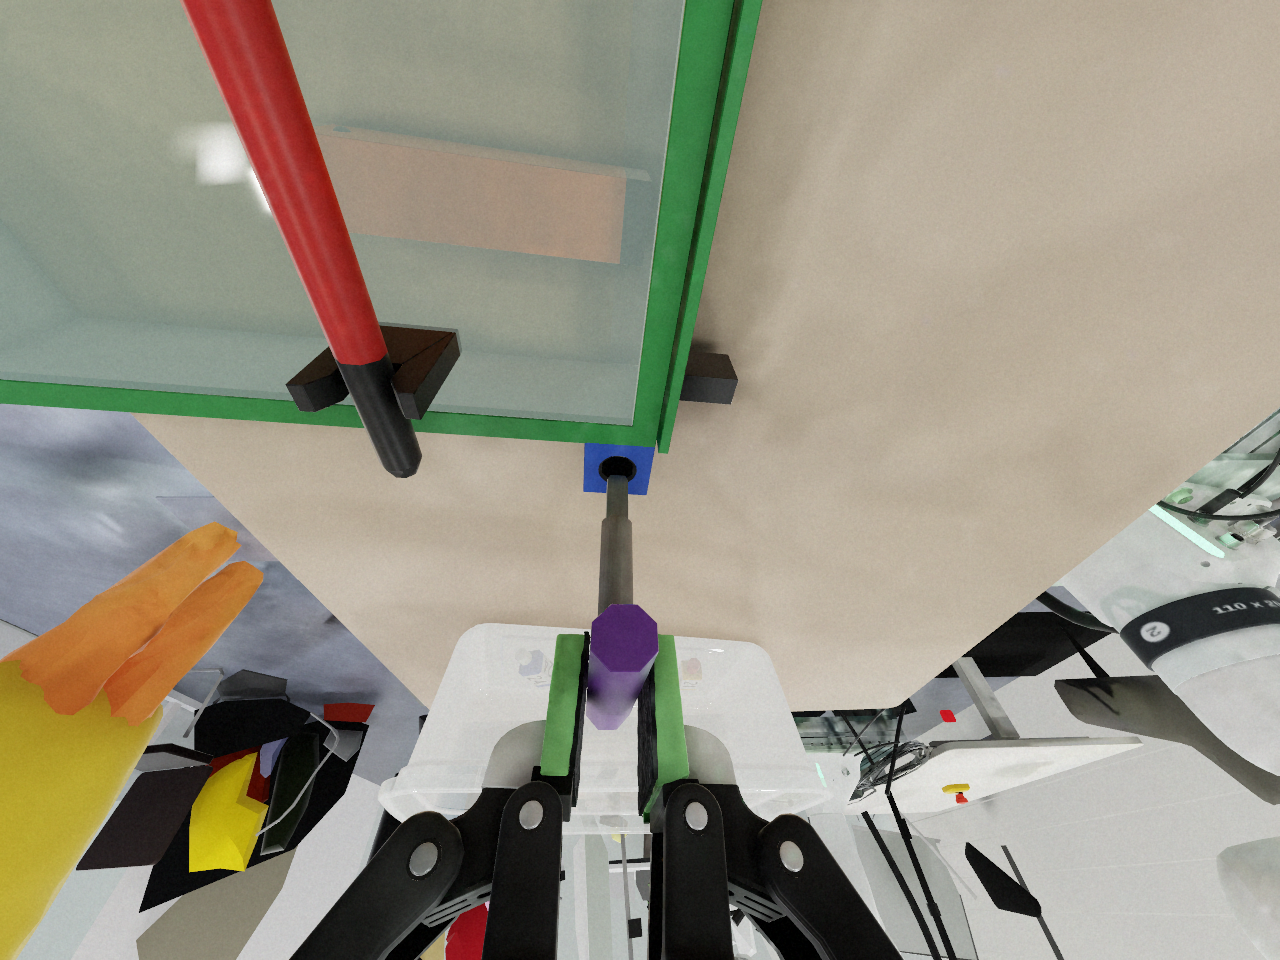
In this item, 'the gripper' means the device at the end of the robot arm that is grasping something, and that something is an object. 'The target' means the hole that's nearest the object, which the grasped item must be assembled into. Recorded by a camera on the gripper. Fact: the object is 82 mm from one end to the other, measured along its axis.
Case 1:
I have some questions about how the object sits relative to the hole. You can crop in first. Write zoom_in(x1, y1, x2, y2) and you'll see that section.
zoom_in(560, 440, 670, 550)
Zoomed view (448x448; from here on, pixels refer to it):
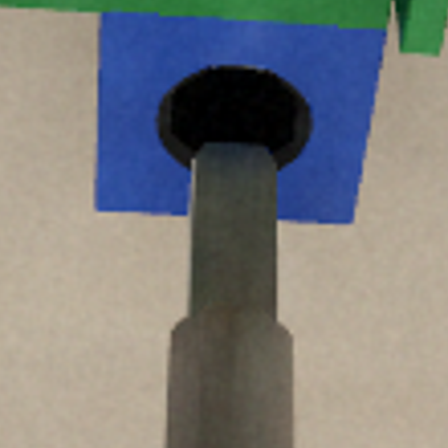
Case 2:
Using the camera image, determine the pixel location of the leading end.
[232, 162]
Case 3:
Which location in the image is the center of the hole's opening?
[234, 124]
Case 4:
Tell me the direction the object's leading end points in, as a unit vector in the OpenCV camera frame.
[-0.03, -0.76, 0.64]
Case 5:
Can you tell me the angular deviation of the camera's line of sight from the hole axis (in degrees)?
42°
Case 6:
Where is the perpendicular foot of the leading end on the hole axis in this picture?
[234, 174]
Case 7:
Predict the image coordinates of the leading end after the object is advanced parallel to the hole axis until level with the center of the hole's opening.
[233, 112]
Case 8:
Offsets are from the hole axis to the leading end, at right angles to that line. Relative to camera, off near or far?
Near
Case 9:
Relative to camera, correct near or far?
Far
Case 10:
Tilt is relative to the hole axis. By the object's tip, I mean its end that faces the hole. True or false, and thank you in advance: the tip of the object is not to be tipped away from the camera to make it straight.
False
